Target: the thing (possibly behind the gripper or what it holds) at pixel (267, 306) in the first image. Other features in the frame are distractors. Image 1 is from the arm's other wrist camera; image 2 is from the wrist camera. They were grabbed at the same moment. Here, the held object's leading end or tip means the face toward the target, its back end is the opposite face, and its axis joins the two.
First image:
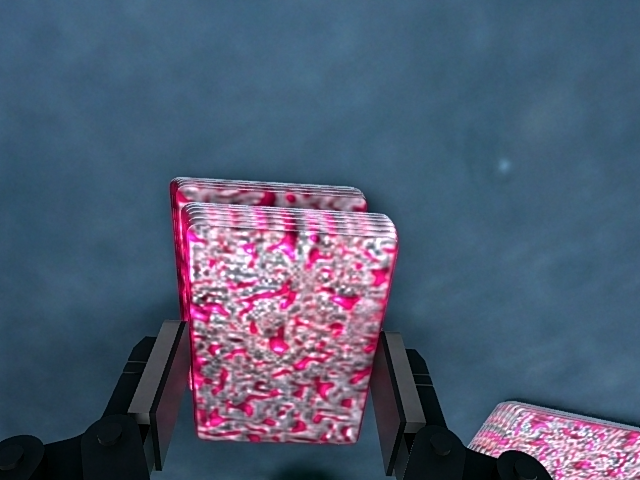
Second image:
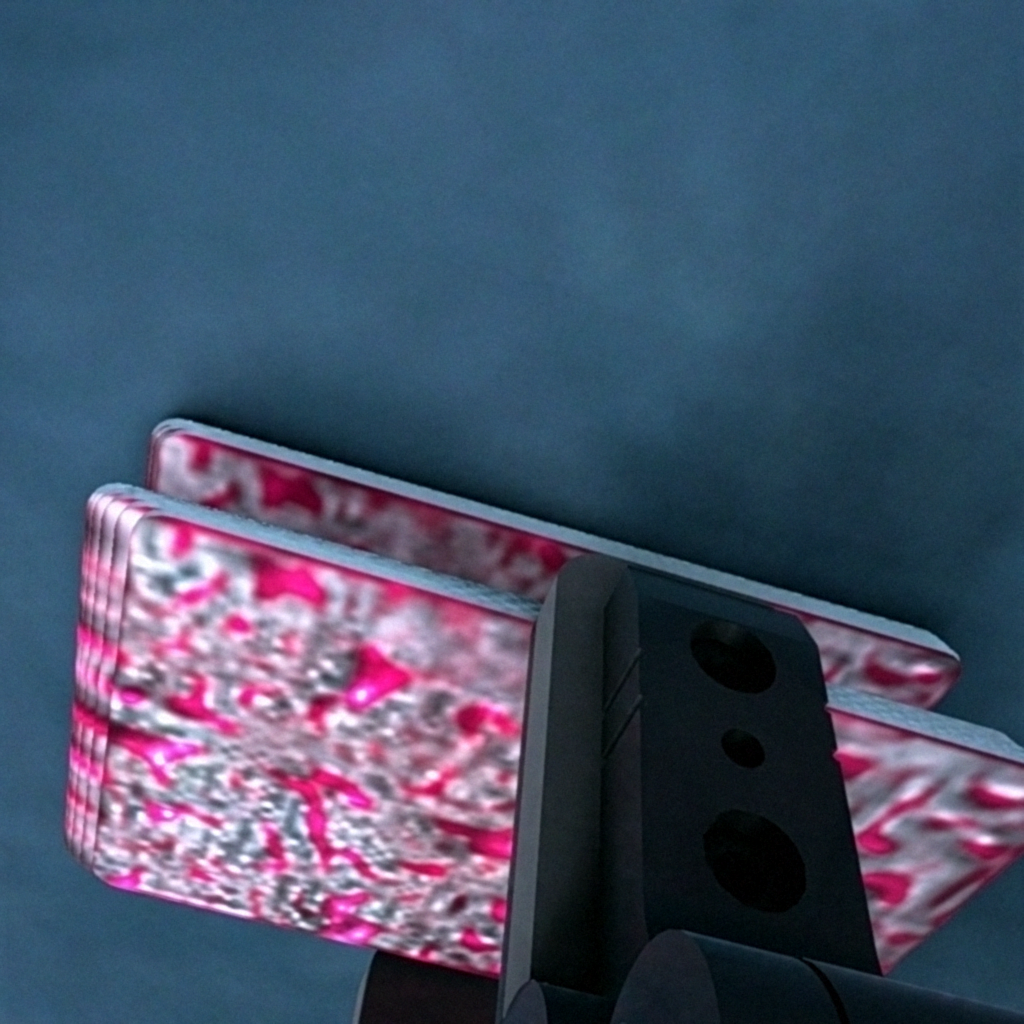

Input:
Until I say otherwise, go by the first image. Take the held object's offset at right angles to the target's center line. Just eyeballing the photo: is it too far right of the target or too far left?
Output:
It's too far right.
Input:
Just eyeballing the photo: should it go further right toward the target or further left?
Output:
It should go further left.
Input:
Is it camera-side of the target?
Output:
Yes.
